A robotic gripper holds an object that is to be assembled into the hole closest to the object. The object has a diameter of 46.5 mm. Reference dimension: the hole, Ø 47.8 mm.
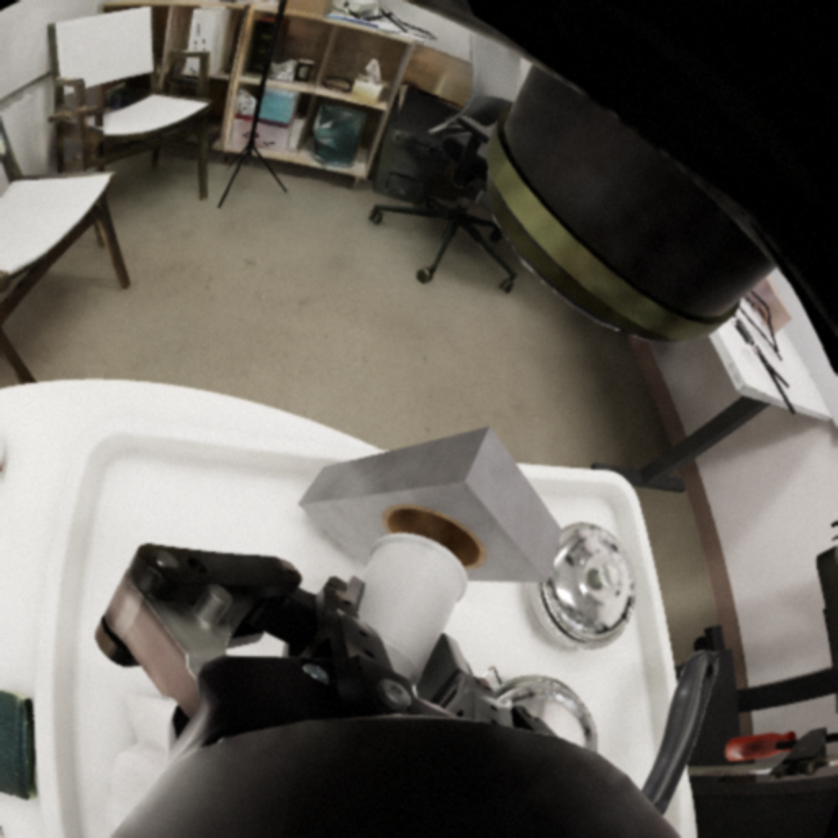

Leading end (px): [418, 571]
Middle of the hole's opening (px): [432, 539]
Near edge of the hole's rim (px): [443, 517]
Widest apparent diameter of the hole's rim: 100 px
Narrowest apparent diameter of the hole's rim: 43 px
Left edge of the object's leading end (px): [372, 548]
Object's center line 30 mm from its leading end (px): [392, 621]
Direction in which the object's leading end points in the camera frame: [0.34, -0.44, 0.83]
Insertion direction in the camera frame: [0.40, -0.66, 0.63]
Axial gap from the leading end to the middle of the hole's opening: 19.1 mm
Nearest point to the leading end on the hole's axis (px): [416, 573]
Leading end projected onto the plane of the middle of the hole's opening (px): [434, 537]
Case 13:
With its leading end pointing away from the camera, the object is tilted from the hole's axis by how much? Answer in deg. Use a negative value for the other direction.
17
